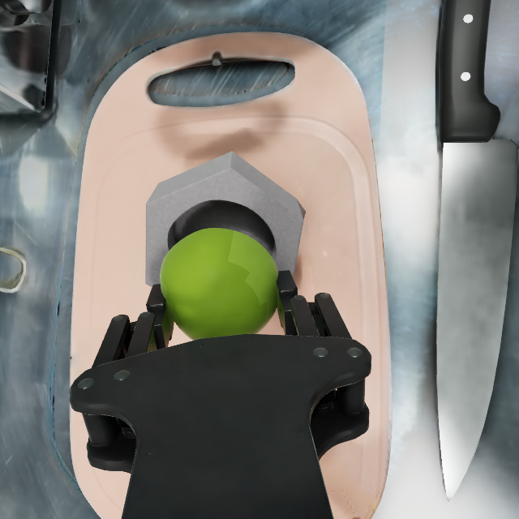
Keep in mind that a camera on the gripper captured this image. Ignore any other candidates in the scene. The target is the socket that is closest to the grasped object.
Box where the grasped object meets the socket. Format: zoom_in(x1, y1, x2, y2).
zoom_in(130, 160, 330, 360)
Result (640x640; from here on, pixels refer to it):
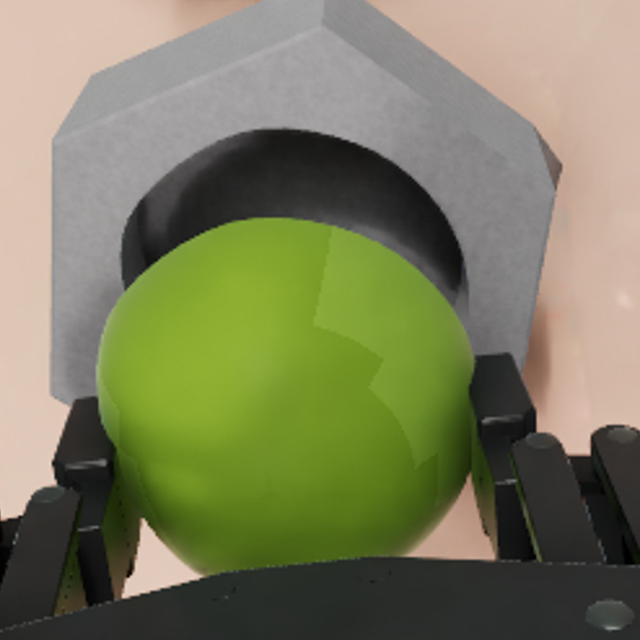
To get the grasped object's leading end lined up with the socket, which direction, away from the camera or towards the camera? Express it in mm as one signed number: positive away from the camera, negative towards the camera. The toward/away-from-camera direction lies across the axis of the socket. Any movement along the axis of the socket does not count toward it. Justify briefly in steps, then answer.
Leading end at (291, 398), socket at (295, 299)
Gap along the axis ≈ 24.3 mm
Pushed straight in, it lands at (298, 320)
Its miss has a component of 21.0 px away from the camera
Scale that way ≈ 5.66 px/mm
Offset = 21.0 / 5.66 = 3.7 mm
Answer: -3.7
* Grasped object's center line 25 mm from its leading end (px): (281, 494)
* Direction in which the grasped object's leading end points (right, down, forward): [-0.03, -0.43, 0.90]
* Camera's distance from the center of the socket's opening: 21.6 cm
